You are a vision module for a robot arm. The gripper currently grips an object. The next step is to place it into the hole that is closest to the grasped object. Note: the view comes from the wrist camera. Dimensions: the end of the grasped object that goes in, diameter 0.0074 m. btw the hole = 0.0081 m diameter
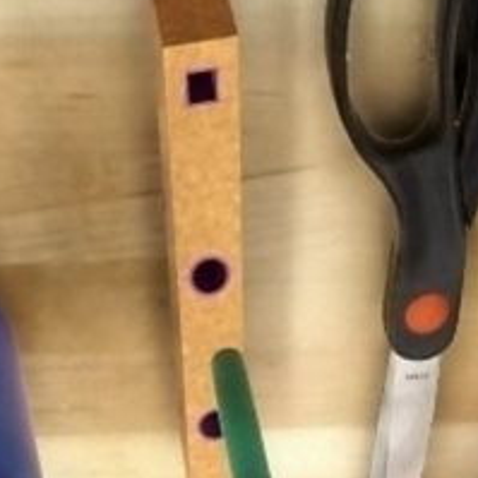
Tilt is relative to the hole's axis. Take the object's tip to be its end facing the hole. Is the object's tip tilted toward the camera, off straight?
No.
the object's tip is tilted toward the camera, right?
no
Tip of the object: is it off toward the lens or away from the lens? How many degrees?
Away from the lens, 4°
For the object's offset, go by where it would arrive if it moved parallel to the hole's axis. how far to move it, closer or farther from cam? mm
farther, 2.8 mm
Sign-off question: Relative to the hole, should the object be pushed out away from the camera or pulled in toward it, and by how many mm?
Out away from the camera, 2.8 mm
